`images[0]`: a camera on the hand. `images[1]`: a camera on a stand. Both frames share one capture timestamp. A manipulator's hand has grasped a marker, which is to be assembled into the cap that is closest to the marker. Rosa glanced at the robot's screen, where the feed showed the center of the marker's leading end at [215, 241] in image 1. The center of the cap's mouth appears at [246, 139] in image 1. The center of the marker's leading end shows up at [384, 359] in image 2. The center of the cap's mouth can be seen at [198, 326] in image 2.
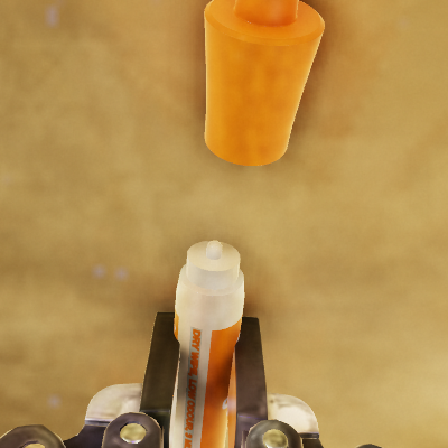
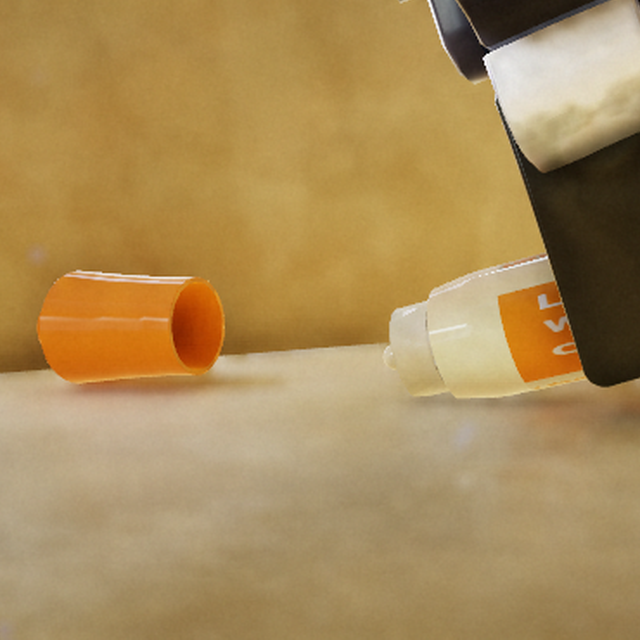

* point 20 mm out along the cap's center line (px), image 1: [234, 217]
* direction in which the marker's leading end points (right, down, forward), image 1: [0.08, -0.85, -0.52]
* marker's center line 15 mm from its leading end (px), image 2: [484, 334]
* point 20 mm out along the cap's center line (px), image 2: [311, 325]
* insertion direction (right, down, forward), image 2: [-0.92, 0.02, 0.39]
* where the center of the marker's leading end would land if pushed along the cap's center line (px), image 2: [187, 357]
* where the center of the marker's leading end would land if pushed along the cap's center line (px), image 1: [229, 123]
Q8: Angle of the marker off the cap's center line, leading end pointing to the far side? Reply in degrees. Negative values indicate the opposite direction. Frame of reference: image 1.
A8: 13
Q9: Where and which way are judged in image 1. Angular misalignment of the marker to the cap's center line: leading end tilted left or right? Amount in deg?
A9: 2 deg left
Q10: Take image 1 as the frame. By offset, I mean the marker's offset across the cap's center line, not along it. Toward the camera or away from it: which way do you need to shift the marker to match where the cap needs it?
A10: Toward
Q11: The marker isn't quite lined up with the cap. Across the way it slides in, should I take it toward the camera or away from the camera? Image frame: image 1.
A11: toward
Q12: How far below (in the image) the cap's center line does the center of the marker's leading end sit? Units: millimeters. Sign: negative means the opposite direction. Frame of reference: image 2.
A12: 4.9
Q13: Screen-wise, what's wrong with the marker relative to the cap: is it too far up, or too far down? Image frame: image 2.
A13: It's too far down on the screen.
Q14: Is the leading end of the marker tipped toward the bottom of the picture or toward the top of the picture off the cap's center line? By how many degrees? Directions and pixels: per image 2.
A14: 13 deg down
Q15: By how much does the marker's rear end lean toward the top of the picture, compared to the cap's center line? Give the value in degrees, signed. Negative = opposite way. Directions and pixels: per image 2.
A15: 13
